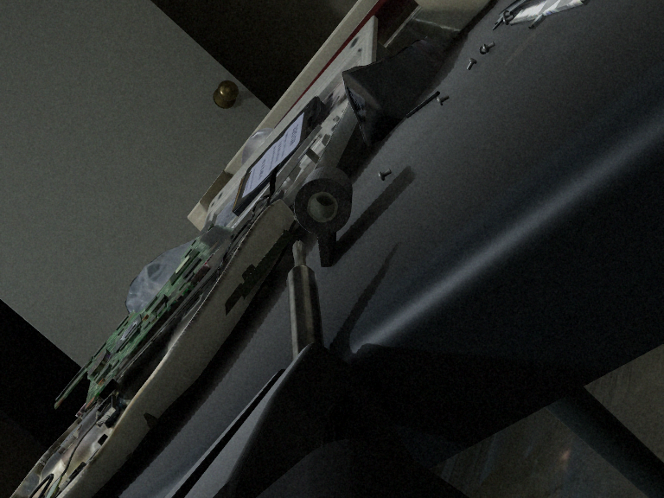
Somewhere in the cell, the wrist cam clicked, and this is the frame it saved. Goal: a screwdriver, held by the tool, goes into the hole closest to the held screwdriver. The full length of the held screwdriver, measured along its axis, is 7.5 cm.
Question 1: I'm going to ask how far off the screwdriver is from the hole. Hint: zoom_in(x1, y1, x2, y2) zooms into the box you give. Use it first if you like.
zoom_in(240, 170, 410, 340)
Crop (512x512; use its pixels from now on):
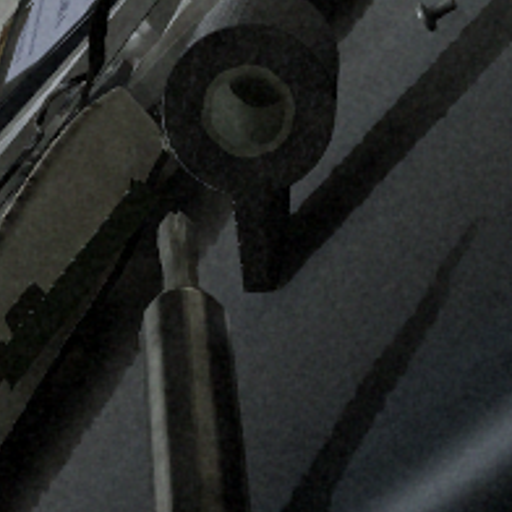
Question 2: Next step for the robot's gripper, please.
Tilt the screwdriver's back end 6° left and 24° up in the image, pivoting on its leading end. Move the screwdriver 3.1 mm right. Then guide it straight in.
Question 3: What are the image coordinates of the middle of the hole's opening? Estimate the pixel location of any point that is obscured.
(248, 111)
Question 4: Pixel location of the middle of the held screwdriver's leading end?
(175, 217)
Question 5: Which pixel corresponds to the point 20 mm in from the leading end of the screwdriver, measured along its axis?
(188, 365)
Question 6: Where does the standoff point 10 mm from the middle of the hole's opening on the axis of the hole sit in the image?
(243, 124)
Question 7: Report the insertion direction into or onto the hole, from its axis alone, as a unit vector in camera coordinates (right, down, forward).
[0.03, -0.19, 0.98]
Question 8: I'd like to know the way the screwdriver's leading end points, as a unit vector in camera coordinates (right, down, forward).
[-0.08, -0.57, 0.82]
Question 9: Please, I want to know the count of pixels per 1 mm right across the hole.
9.2
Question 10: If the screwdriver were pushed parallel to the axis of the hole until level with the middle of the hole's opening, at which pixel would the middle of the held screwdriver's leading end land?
(220, 110)
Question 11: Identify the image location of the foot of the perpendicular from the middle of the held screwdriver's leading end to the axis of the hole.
(212, 217)
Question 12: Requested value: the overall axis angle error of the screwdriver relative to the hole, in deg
25
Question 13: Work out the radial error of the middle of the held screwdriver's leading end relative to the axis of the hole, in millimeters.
3.1
